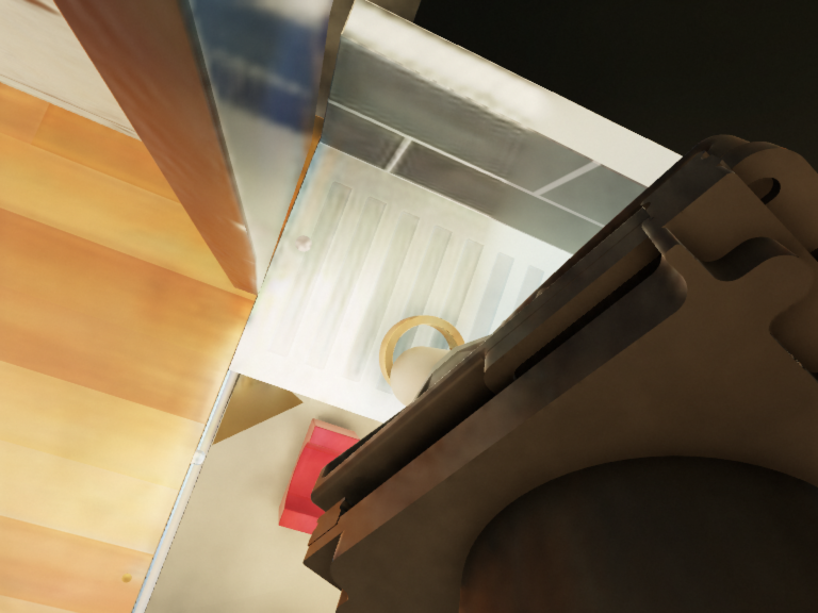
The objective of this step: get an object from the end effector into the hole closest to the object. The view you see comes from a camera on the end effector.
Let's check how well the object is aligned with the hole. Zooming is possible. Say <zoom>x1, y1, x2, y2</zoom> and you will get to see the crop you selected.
<zoom>330, 280, 500, 450</zoom>
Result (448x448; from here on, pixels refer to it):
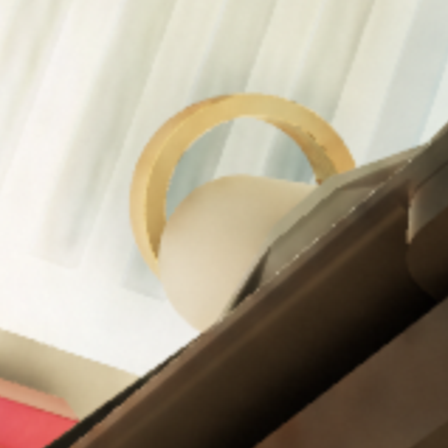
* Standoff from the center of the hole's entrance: 1.4 mm
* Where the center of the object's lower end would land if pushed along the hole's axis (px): (237, 256)
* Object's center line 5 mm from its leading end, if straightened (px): (246, 260)
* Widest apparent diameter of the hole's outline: 183 px
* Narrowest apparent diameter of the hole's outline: 176 px
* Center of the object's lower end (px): (239, 257)
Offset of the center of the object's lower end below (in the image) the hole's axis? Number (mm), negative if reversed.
9.3
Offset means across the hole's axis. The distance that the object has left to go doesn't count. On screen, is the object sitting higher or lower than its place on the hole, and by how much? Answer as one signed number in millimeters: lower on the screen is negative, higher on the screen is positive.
-9.3 mm
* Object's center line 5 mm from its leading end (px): (247, 260)
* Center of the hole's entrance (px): (256, 207)
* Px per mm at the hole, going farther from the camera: 5.4
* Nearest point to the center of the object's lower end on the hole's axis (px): (258, 208)
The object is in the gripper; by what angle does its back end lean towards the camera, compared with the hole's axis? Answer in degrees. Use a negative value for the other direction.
-2
